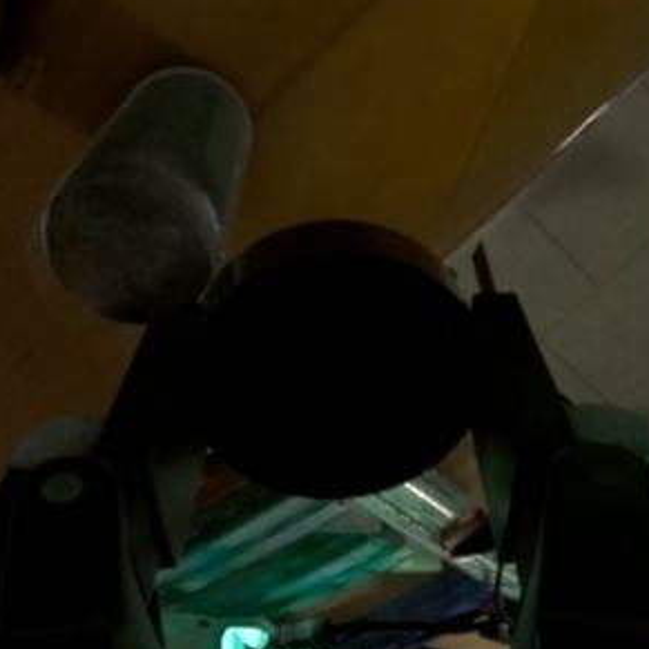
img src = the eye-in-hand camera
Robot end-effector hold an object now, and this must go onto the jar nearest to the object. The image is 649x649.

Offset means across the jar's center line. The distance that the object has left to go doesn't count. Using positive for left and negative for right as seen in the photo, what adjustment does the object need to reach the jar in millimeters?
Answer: +40.3 mm
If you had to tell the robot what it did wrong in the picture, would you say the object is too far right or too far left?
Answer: I'd say it's too far right.
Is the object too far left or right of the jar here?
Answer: right
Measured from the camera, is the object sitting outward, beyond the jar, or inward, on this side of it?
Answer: Inward
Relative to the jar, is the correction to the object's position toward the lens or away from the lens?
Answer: Away from the lens
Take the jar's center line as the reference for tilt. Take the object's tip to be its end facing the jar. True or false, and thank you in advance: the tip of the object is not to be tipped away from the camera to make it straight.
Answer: True
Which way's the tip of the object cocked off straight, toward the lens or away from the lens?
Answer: Away
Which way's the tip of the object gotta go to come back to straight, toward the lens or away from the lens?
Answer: Toward
